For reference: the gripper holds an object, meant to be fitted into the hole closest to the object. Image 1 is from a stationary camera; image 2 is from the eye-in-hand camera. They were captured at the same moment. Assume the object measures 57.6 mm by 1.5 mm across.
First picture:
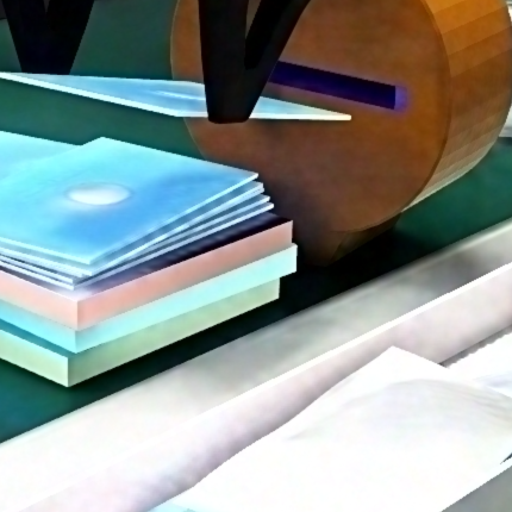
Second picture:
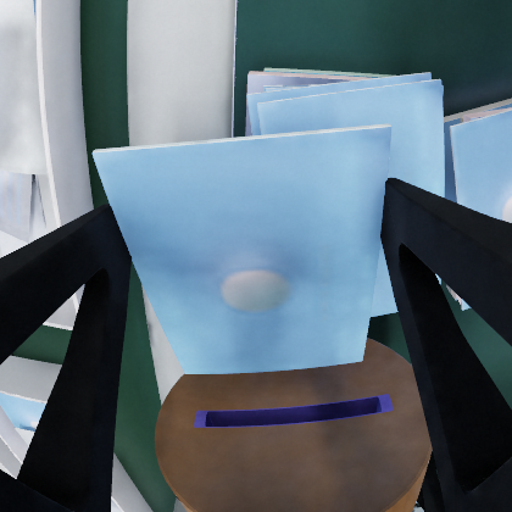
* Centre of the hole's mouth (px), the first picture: (305, 78)
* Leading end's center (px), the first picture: (268, 100)
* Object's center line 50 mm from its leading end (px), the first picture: (169, 96)
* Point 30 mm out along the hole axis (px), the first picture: (253, 101)
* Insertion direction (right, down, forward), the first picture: [0.42, -0.30, 0.86]
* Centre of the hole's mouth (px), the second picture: (292, 415)
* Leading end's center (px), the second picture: (273, 369)
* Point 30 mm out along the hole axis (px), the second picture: (284, 362)
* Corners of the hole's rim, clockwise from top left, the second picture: (207, 411), (378, 396), (382, 411), (204, 426)
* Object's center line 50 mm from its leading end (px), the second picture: (257, 271)
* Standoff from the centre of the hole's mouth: 27 mm
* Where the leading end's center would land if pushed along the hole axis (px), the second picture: (282, 416)
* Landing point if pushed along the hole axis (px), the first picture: (316, 80)
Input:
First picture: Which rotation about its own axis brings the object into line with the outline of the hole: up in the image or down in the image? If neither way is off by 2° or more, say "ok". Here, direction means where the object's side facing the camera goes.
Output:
ok
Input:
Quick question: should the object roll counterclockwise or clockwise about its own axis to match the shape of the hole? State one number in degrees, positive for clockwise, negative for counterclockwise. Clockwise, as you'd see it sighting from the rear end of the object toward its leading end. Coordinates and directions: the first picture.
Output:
1
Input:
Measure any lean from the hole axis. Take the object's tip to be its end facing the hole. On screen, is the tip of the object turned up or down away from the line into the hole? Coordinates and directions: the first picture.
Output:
down
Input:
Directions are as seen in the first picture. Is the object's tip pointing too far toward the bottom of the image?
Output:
Yes
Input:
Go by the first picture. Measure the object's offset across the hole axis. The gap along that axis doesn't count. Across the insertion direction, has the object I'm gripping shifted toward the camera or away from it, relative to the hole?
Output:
It has shifted toward the camera.
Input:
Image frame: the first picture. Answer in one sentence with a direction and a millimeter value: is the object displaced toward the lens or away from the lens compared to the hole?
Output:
It is displaced 3 mm toward the lens.
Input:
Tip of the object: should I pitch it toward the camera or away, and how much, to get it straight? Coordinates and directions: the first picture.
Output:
Toward, 6°
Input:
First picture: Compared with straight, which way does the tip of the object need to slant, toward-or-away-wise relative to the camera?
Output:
Toward the camera
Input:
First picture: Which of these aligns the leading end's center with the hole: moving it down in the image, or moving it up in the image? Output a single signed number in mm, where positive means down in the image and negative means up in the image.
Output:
-2
